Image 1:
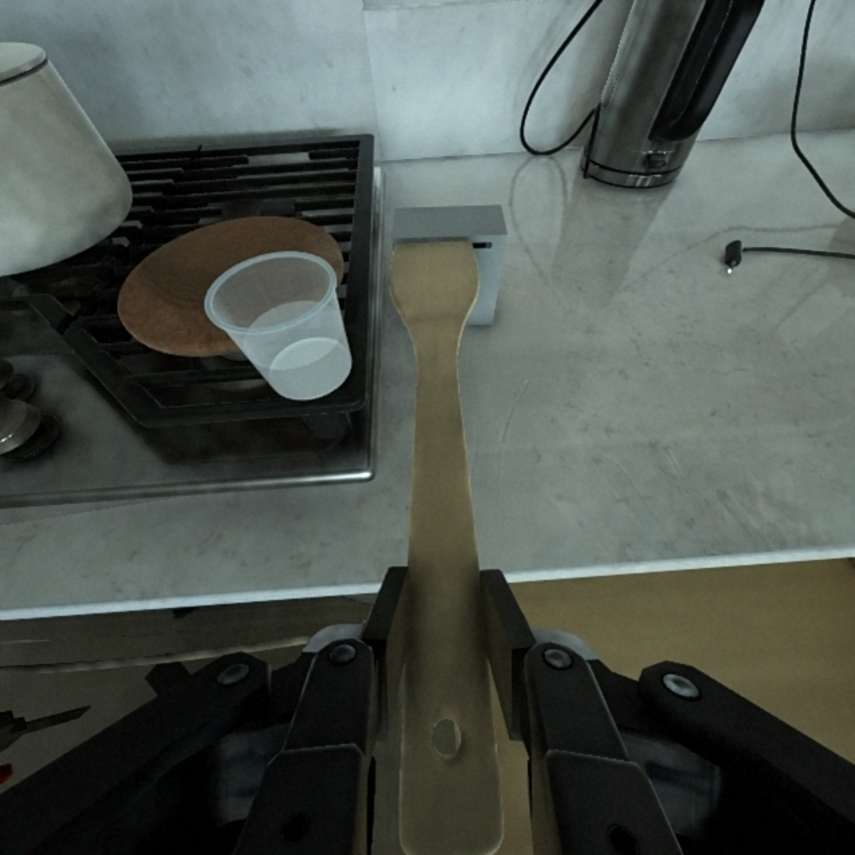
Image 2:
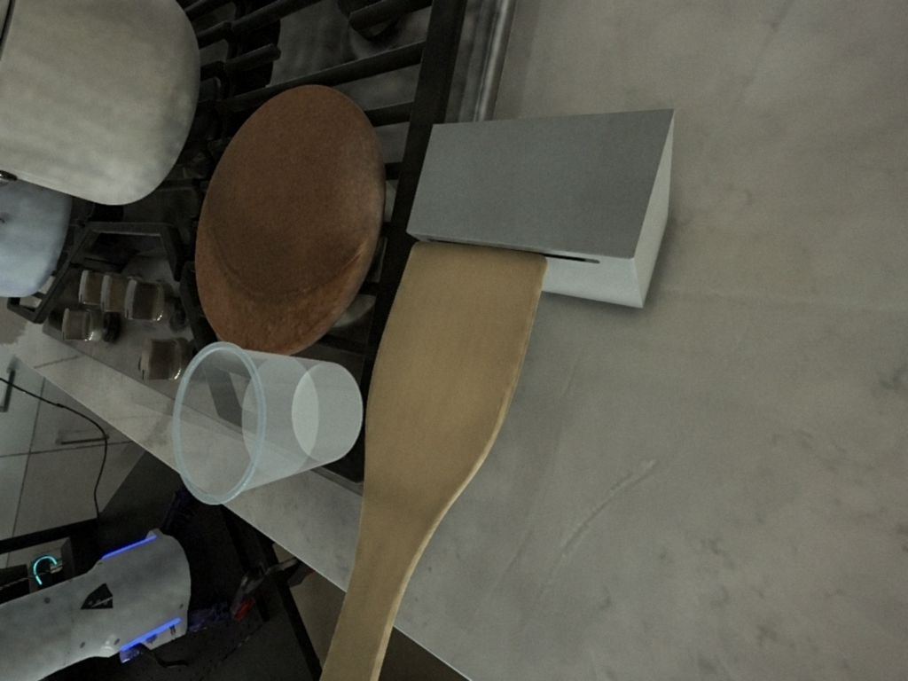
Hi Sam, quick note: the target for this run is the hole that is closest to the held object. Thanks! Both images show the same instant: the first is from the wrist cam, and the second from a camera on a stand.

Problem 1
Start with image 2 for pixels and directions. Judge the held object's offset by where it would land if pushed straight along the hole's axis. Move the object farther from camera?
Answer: No
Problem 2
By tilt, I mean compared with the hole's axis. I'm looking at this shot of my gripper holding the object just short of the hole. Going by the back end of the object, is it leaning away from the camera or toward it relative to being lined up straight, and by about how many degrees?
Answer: Toward the camera, 4°
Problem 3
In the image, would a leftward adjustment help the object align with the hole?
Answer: No
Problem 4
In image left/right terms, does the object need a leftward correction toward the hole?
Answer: No
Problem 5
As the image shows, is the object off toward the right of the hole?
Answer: No
